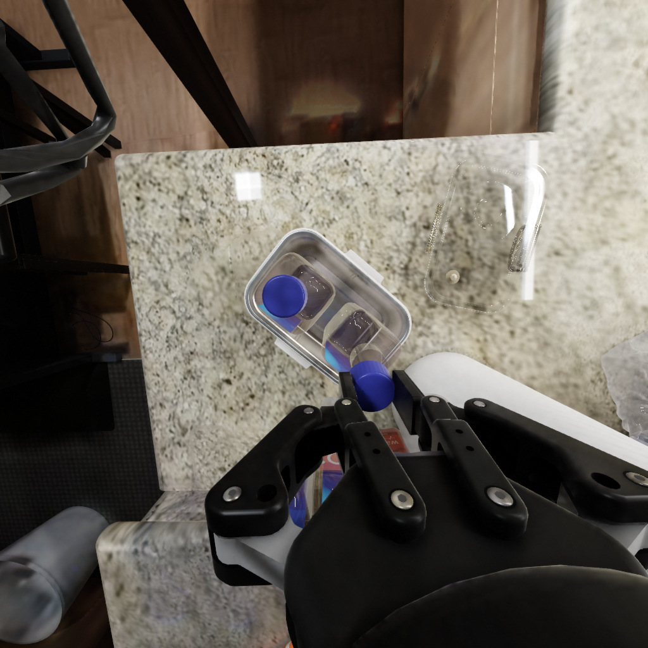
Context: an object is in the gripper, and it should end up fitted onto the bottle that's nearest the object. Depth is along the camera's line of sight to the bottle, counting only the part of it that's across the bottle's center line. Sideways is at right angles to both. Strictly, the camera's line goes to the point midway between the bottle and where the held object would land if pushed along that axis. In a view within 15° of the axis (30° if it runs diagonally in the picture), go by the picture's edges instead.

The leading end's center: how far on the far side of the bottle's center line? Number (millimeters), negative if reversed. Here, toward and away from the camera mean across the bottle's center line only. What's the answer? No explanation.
7.0
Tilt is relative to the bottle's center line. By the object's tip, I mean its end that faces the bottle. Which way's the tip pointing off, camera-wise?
Toward the camera.
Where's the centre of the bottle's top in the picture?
(369, 366)
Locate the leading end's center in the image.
(368, 380)
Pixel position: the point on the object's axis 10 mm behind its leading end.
(370, 387)
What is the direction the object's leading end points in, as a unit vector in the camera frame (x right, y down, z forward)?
[-0.02, -0.31, 0.95]
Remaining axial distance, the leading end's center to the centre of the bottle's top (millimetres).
4.6 mm
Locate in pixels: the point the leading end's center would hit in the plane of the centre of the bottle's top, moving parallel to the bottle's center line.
(367, 377)
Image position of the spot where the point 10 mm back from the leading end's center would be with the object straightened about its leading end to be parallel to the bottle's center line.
(370, 385)
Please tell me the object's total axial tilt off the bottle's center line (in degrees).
10
